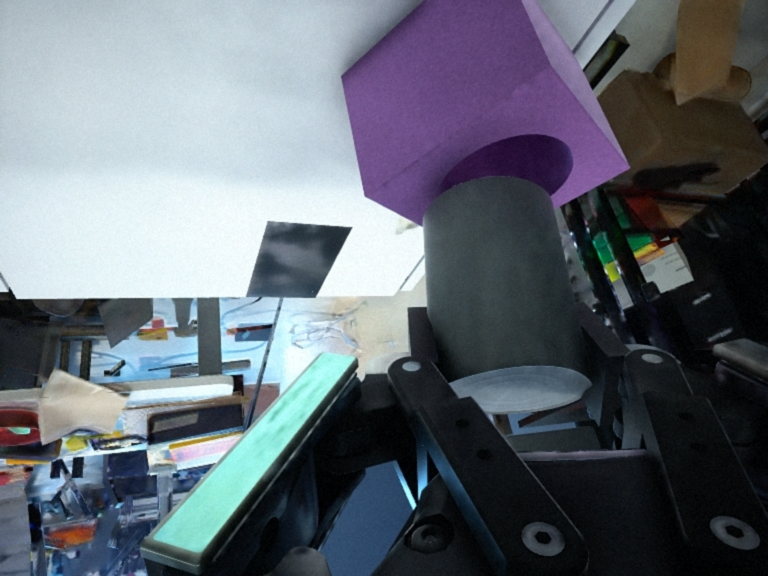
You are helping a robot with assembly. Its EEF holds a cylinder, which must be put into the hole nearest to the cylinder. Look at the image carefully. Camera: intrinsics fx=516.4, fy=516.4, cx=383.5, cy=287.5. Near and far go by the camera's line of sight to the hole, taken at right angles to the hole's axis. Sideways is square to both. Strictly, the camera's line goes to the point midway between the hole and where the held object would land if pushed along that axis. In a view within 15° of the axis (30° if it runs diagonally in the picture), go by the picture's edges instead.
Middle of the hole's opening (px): (504, 183)
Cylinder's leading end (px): (486, 217)
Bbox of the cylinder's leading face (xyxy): [422, 173, 552, 253]
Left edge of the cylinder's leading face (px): (425, 232)
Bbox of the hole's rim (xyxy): [437, 134, 572, 222]
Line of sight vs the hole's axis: 57°
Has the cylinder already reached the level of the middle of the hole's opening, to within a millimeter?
No
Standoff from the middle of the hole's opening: 11.5 mm
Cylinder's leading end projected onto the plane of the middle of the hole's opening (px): (478, 190)
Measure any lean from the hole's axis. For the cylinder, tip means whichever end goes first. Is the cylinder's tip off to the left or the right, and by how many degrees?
The right, 7°
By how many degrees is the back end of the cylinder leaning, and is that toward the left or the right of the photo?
7°, toward the left.
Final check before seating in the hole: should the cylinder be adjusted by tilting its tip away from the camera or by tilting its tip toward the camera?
It should be adjusted by tilting its tip 6° toward the camera.
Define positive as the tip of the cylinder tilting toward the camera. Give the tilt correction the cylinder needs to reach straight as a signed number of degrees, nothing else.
6
